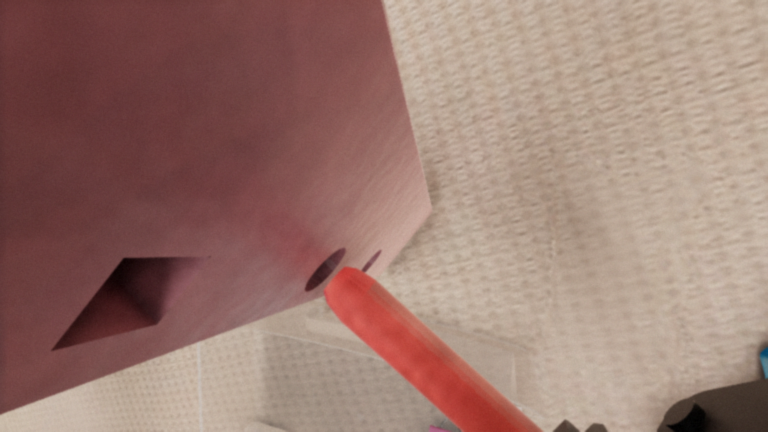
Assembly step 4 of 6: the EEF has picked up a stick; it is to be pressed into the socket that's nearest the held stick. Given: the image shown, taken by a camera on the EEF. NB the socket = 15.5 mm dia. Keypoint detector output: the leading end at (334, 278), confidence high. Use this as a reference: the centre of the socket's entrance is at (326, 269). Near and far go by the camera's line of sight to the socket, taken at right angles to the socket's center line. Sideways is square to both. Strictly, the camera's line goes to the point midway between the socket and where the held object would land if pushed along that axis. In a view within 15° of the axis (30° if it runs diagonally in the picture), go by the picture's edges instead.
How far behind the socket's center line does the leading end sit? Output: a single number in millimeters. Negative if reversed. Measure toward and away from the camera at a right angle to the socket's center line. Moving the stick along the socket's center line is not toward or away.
3.5

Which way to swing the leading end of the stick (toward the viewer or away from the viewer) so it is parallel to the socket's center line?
Away

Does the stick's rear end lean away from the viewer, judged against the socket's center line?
Yes
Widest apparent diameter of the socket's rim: 59 px
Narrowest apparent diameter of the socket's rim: 13 px
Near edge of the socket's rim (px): (320, 264)
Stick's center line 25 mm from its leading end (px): (400, 339)
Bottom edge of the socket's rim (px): (305, 291)
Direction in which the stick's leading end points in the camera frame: [-0.74, -0.66, 0.10]
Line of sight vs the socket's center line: 76 degrees
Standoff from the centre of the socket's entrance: 2.7 mm
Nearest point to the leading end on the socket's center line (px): (333, 276)
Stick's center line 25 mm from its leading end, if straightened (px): (402, 340)
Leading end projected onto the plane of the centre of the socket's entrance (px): (327, 272)
